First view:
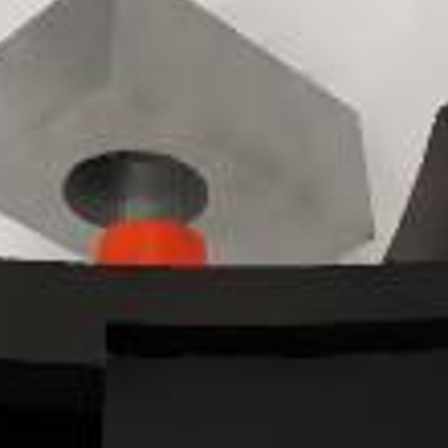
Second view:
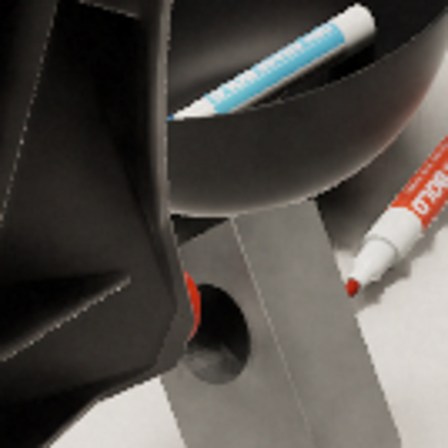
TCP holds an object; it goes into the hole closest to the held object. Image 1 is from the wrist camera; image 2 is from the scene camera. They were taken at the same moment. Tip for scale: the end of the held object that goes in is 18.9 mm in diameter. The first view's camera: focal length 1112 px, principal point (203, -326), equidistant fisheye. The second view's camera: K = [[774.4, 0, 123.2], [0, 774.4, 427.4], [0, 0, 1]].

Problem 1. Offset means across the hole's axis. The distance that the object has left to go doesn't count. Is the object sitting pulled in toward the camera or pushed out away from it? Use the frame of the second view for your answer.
Pulled in toward the camera, 13.5 mm.
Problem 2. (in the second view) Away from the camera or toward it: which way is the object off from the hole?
toward
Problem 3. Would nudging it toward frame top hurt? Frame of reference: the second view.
Yes
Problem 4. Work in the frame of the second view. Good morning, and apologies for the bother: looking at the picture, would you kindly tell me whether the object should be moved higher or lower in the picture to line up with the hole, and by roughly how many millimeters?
Lower, by 9.4 mm
